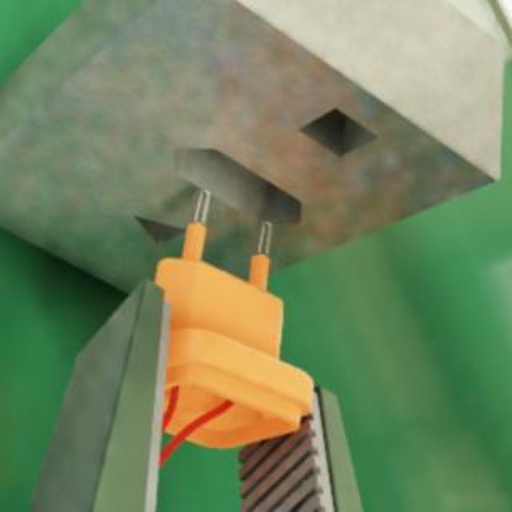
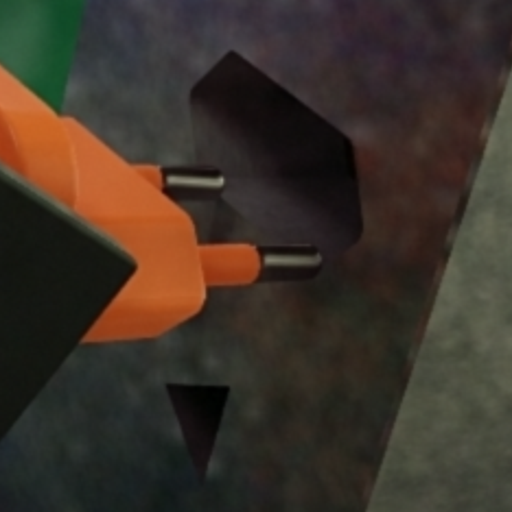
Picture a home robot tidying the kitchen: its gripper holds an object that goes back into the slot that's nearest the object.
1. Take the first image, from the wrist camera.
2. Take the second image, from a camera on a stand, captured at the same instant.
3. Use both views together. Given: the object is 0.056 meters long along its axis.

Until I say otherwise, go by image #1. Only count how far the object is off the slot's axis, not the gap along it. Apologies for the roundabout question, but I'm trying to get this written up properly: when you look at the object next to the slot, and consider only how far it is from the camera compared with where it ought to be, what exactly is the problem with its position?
It's too far from the camera
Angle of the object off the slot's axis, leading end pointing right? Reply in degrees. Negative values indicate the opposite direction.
-5
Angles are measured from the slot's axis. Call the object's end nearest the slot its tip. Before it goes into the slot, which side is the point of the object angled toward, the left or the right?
It's angled toward the left.
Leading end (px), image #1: [234, 207]
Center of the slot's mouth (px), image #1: [238, 187]
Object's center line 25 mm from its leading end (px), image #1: [219, 313]
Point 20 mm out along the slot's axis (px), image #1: [217, 269]
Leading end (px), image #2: [264, 221]
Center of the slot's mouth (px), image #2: [270, 159]
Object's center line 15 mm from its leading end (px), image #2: [151, 223]
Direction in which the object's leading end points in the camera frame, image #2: [0.72, -0.03, 0.69]
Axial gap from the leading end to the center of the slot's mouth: 1.3 mm
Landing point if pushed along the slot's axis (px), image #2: [274, 220]
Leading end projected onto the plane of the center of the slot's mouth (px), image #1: [235, 203]
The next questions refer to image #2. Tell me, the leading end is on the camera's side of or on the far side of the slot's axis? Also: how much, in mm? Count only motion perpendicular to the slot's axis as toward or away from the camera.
0.6 mm to the camera's side
